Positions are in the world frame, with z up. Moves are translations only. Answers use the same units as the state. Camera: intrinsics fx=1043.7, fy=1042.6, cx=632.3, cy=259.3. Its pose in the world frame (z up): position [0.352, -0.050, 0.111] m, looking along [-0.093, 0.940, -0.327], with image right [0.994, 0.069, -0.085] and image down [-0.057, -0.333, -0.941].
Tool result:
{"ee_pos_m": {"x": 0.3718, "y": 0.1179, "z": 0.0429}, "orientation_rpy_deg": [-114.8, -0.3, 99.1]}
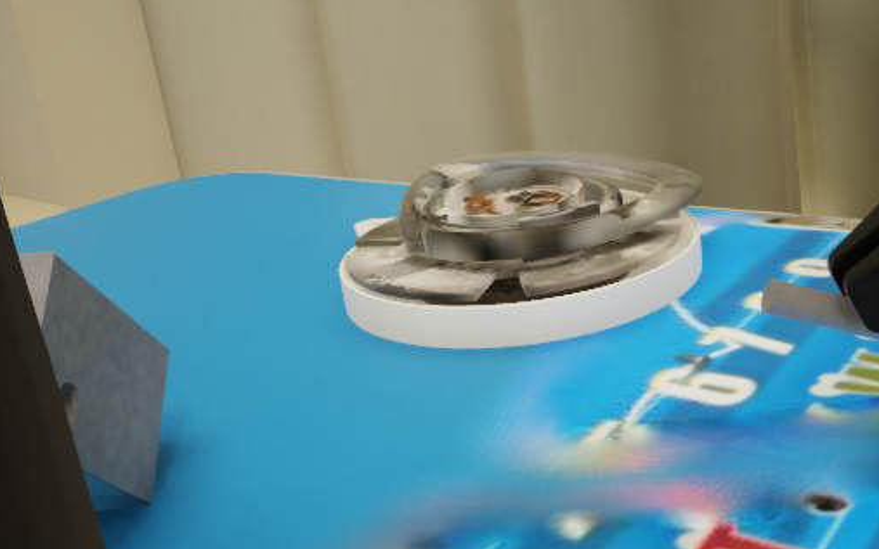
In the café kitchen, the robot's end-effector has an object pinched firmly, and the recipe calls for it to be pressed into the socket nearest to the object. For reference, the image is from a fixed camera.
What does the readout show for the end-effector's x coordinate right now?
0.3718
